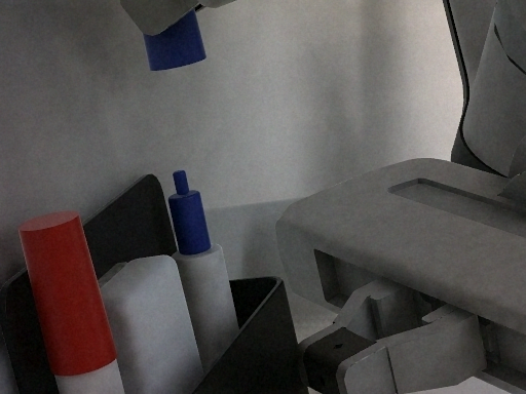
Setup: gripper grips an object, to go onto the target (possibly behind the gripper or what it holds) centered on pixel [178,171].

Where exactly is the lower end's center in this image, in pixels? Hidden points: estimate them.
(178, 63)

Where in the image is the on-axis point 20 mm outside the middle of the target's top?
(164, 113)

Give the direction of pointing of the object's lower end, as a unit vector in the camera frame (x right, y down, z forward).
[0.21, 0.95, 0.22]

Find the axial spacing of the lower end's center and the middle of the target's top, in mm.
35.5 mm

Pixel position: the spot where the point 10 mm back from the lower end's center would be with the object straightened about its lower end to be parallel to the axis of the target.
(171, 33)

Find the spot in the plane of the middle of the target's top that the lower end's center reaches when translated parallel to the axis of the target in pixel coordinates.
(202, 167)

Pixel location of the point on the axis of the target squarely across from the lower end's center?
(153, 67)

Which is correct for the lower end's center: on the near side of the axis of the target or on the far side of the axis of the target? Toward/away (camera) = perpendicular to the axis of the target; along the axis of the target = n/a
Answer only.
near side

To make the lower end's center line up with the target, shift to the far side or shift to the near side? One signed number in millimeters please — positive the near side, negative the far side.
-3.2

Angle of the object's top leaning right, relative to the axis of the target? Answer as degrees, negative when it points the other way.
0

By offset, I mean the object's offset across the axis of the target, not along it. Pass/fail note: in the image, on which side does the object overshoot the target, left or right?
Right

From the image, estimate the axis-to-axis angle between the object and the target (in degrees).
0°
